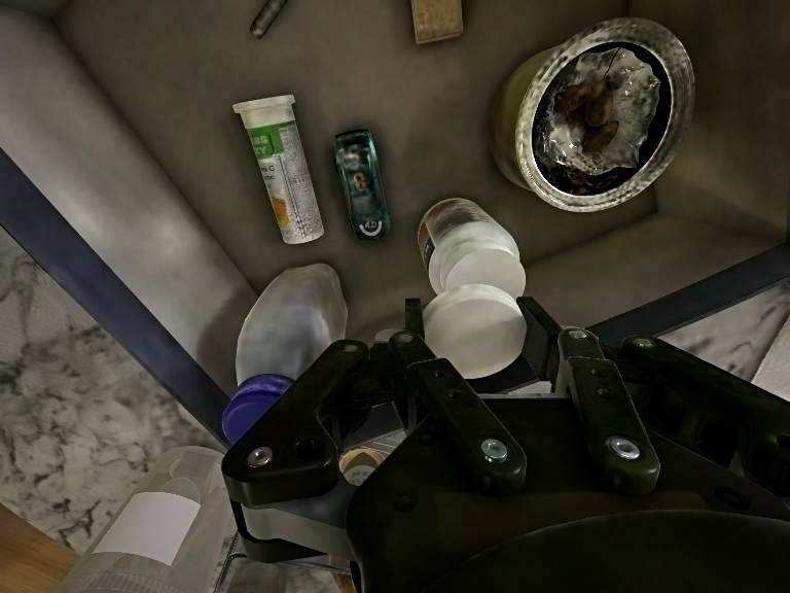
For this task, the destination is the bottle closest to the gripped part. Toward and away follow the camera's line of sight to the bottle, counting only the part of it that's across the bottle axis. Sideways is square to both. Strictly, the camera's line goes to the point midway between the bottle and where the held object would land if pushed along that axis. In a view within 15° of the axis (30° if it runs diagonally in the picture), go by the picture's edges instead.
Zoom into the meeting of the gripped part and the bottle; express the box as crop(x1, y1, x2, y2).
crop(360, 210, 600, 450)
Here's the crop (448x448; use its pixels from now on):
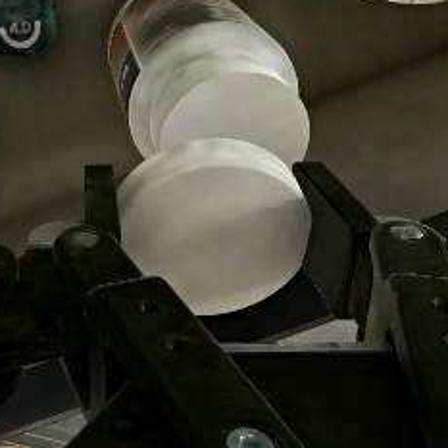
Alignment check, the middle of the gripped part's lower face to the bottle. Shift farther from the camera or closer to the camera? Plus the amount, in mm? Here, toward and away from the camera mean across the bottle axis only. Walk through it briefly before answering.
Leading end at (203, 218), bottle at (234, 143)
Gap along the axis ≈ 23.4 mm
Pushed straight on, it lands at (185, 173)
Its miss has a component of 6.4 px farther from the camera
Scale that way ≈ 3.19 px/mm
Offset = 6.4 / 3.19 = 2.0 mm
Answer: closer, 2.0 mm
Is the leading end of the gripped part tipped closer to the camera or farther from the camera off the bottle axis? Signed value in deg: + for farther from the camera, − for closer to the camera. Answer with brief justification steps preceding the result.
Leading end at (203, 218)
10 mm back along its center line: (211, 245)
If it were straight, that would be at (212, 241)
The difference has a component of 3.5 px farther from the camera
At about 3.56 px/mm, that's 3.5 / 3.56 = 1.0 mm
Its back end leans asin(1.0 / 10) = 6° that way, so its leading end points closer to the camera
Answer: -6
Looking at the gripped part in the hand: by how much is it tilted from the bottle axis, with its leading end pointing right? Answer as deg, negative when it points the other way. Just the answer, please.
5
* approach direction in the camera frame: [-0.03, -0.45, 0.89]
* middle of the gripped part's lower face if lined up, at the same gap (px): (259, 185)
